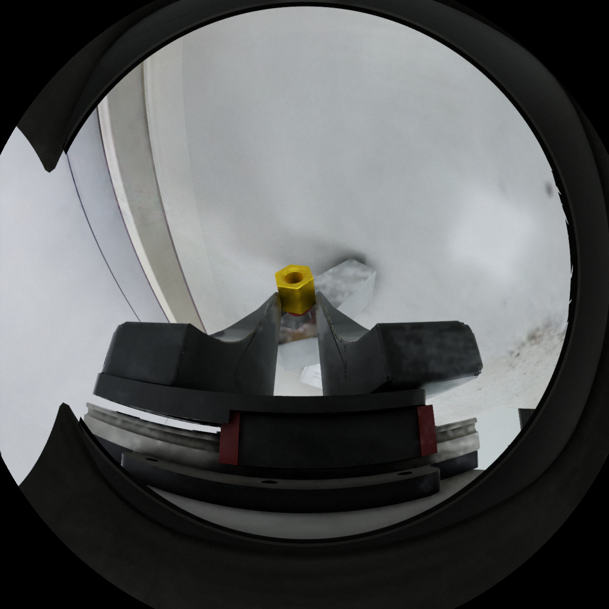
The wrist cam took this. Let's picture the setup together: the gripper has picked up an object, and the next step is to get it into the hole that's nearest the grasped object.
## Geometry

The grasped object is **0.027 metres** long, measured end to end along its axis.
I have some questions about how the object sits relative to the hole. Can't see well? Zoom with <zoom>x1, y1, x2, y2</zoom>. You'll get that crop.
<zoom>230, 260, 330, 360</zoom>
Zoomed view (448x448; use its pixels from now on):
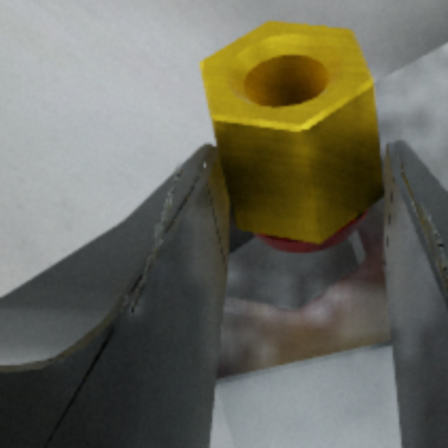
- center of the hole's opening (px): (279, 242)
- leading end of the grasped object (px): (306, 209)
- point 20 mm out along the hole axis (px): (262, 144)
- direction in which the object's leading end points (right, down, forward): [0.10, 0.70, 0.71]
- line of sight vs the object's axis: 45°

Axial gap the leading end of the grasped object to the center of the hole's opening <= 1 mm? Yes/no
no
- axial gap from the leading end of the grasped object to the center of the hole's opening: 3 mm
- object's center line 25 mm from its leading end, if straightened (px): (288, 80)
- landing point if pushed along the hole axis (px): (308, 222)

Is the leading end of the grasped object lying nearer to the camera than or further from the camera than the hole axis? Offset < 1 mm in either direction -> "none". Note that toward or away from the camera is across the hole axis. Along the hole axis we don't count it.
further
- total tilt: 1°
